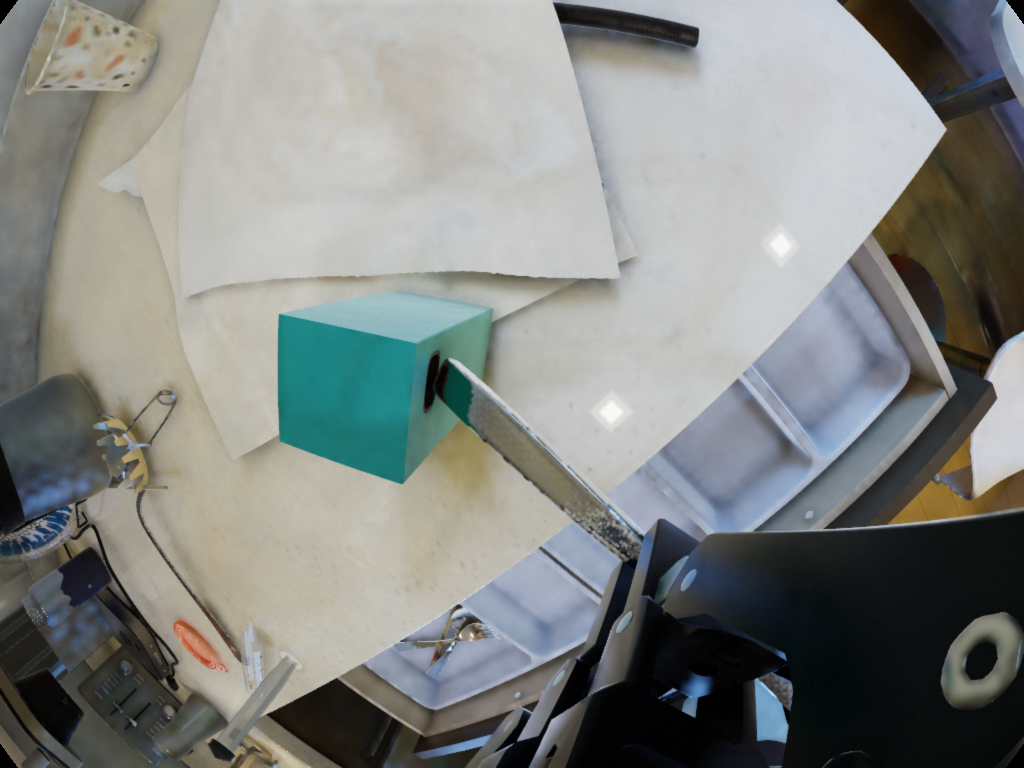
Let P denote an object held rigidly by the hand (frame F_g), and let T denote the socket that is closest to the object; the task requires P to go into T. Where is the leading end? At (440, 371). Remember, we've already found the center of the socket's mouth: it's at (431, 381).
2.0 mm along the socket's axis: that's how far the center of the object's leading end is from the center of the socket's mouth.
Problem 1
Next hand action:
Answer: Tilt the object's rear end 24 deg up in the image and 22 deg away from the camera, pivoting on its leading end. Shift the object 4.1 mm down in the image. Then push it straight in.

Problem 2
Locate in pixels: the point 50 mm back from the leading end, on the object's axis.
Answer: (542, 466)

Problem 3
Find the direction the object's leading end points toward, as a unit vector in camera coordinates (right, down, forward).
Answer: [-0.67, -0.56, 0.48]

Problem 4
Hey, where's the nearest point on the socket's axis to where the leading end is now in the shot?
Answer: (437, 383)

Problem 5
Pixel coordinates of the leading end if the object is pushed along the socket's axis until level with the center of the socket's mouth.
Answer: (435, 370)
